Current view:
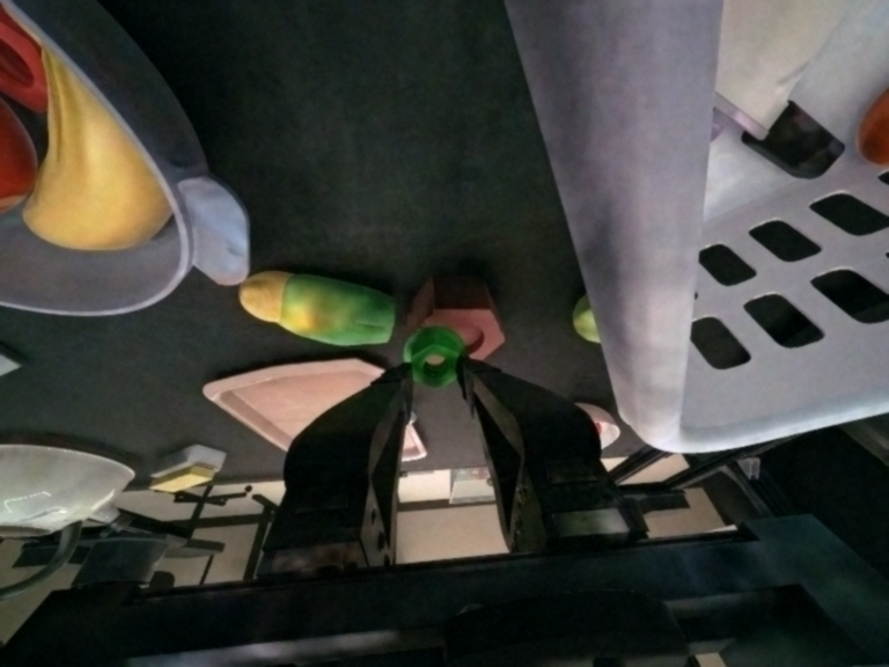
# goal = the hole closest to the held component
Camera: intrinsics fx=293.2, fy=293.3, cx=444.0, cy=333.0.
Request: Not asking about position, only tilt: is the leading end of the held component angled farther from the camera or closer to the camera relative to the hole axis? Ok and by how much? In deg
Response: 22 degrees farther

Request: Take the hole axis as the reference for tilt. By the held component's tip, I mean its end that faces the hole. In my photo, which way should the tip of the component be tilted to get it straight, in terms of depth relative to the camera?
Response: Toward the camera
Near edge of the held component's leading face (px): [430, 325]

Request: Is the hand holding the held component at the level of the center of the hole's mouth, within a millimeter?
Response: No
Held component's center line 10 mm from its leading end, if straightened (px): [436, 369]

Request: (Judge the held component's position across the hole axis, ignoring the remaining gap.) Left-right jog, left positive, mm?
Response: -14.0 mm

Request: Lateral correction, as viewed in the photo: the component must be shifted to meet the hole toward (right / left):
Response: Right
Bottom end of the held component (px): [434, 353]
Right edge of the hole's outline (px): [484, 337]
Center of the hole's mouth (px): [457, 341]
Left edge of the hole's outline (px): [431, 344]
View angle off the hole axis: 50 degrees
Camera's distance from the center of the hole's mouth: 18.6 cm
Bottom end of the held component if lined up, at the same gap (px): [462, 371]
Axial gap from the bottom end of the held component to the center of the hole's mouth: 0.0237 m

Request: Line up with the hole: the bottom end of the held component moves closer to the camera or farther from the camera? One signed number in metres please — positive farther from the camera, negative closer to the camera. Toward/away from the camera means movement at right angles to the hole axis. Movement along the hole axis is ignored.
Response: 0.0194

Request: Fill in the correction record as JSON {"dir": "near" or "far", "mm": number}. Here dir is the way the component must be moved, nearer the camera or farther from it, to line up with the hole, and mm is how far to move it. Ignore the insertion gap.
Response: {"dir": "far", "mm": 19.4}
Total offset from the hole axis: 0.0239 m
